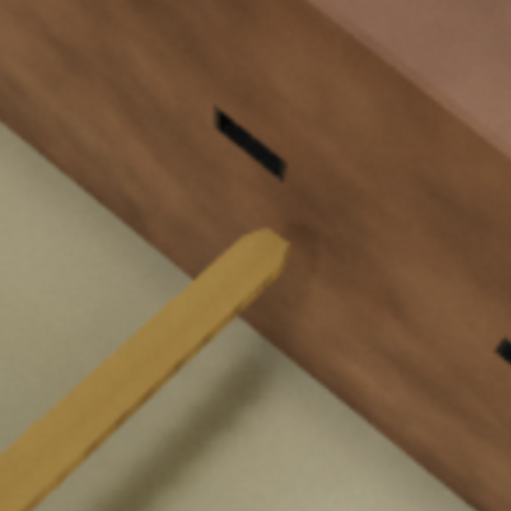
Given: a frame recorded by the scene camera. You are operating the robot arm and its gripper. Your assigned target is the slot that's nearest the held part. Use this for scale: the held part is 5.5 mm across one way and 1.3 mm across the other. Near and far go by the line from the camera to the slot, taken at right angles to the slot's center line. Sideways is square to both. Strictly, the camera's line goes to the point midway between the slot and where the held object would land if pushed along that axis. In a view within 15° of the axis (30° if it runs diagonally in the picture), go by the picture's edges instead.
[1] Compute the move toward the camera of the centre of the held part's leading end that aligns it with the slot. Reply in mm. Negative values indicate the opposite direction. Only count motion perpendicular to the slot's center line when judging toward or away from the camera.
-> -1
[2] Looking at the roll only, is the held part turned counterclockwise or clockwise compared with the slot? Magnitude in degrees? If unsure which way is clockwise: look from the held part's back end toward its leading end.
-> Can't tell exactly from this view: probably between 2 degrees counterclockwise and 33 degrees counterclockwise. A closer look or another angle would help.
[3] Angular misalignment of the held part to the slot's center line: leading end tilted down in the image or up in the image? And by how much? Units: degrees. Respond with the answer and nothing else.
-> down, 1 degree
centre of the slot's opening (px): (249, 144)
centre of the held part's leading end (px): (279, 238)
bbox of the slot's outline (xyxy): [219, 111, 280, 177]
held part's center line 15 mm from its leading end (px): (161, 347)
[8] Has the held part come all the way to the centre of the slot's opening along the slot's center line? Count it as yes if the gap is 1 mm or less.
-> no
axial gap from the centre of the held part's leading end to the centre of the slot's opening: 5 mm
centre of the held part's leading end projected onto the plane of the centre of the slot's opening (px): (313, 205)
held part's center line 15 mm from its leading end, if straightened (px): (164, 349)
